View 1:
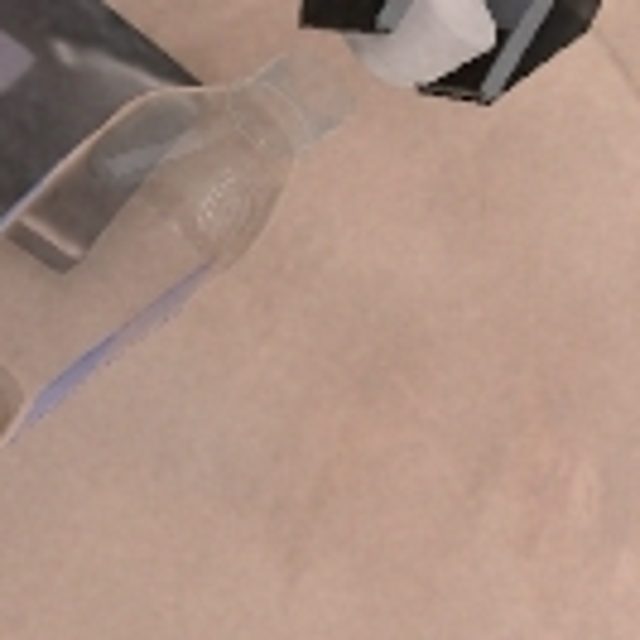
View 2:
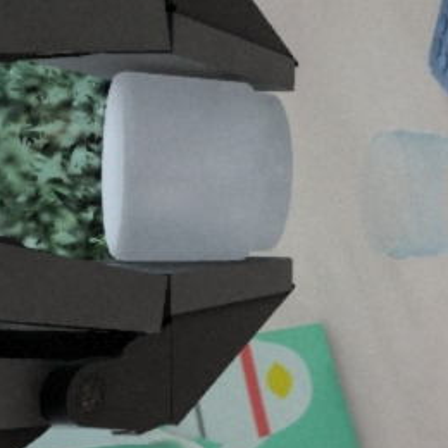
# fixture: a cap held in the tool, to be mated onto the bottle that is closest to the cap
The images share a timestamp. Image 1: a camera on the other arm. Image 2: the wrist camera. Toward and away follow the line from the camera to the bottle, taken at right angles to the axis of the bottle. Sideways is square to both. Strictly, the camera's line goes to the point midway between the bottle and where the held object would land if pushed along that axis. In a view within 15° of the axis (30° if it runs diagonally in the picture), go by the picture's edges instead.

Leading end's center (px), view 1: (376, 44)
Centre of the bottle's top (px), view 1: (315, 88)
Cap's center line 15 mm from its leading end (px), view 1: (425, 15)
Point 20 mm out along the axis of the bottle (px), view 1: (375, 50)
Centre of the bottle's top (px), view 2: (392, 193)
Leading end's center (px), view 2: (269, 172)
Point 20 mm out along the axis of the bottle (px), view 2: (288, 191)
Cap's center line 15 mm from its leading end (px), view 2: (177, 168)
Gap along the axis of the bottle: 23 mm
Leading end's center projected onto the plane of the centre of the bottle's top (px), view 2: (389, 177)
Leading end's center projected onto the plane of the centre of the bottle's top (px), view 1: (307, 88)
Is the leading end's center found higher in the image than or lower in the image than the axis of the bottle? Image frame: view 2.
Higher
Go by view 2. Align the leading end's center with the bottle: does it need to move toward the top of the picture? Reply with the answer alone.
No
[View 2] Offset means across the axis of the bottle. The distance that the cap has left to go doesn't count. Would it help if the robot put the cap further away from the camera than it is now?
No
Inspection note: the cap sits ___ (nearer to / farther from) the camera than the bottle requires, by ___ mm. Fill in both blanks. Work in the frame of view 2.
Farther from, 2 mm
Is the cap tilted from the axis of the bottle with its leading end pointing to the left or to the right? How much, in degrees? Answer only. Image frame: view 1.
0°
